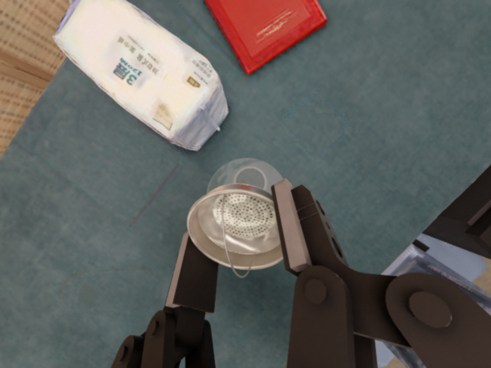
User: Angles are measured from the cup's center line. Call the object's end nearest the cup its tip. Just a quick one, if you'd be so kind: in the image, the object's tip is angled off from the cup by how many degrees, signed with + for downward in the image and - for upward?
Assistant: -26°
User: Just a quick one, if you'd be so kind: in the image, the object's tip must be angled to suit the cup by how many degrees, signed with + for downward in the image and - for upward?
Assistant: +26°
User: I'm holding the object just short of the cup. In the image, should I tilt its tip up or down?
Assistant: Down
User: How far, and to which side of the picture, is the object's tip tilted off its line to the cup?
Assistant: 6° to the right
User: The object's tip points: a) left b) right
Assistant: b
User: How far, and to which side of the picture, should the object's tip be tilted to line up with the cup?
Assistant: 6° to the left
